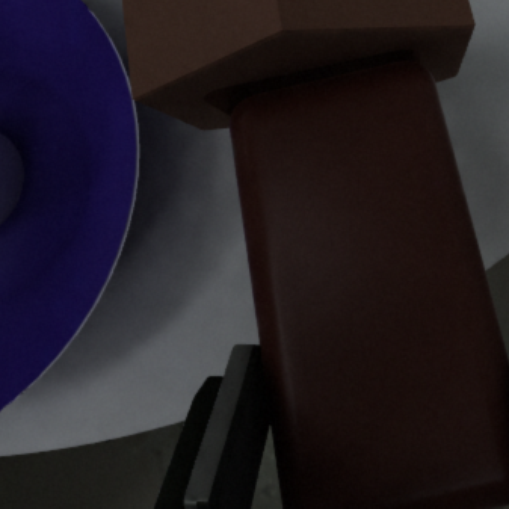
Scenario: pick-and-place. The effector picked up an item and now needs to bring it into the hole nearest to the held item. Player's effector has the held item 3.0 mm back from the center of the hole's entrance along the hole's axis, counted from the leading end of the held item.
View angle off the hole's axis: 76°
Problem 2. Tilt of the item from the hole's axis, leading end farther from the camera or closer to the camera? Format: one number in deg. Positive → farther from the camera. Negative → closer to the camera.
+3
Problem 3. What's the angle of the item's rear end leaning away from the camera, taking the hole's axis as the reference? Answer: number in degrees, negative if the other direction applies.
-3
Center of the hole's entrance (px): (318, 87)
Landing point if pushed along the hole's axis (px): (330, 79)
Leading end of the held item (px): (332, 89)
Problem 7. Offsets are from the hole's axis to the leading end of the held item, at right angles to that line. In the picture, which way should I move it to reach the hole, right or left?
left
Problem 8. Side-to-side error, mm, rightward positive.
3.9 mm
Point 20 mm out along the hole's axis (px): (331, 154)
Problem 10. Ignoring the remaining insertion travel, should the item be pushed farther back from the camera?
Yes.
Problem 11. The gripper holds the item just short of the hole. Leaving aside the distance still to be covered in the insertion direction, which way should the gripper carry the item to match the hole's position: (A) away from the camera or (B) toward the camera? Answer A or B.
A
